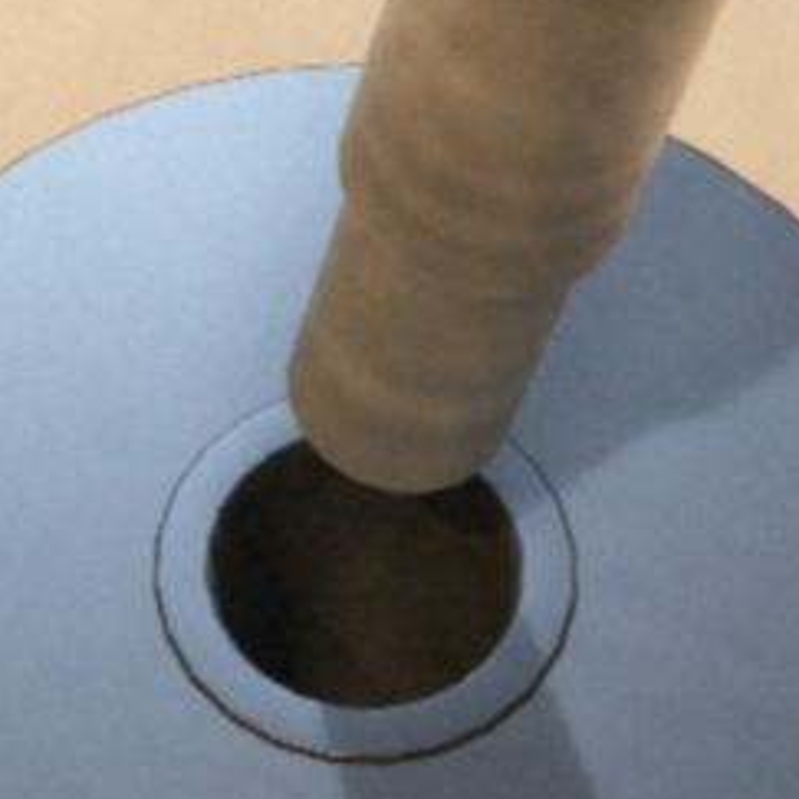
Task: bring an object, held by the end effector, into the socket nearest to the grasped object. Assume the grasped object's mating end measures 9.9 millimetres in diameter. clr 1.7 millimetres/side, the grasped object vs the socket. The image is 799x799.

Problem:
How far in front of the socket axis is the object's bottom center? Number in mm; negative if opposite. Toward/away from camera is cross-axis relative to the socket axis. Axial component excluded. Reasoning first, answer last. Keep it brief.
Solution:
Bottom at [395, 402], socket at [364, 566]
Gap along the axis ≈ 8.9 mm
Pushed straight in, it lands at [395, 500]
Its miss has a component of 66.8 px away from the viewer
Scale that way ≈ 19.78 px/mm
Offset = 66.8 / 19.78 = 3.4 mm
Final answer: -3.4
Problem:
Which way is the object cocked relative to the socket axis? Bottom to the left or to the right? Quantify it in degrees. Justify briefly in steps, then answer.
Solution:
Bottom at [395, 402]
30 mm back along its center line: [542, 20]
If it were straight, that would be at [395, 12]
The difference has a component of 147.9 px to the right
At about 26.33 px/mm, that's 147.9 / 26.33 = 5.6 mm
Its rear end leans asin(5.6 / 30) = 11° that way, so its bottom points to the left
Final answer: left, 11°
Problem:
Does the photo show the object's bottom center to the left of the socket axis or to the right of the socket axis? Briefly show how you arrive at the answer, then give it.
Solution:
Bottom at [395, 402], socket at [364, 566]
Gap along the axis ≈ 8.9 mm
Pushed straight in, it lands at [395, 500]
Its miss has a component of 31.3 px to the right
Scale that way ≈ 22.38 px/mm
Offset = 31.3 / 22.38 = 1.4 mm
Final answer: right
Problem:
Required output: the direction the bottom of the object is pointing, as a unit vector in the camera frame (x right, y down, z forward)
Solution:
[-0.09, 0.57, 0.82]
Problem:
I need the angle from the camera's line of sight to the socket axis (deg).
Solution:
28°
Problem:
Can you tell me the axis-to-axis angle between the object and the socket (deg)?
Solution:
11°
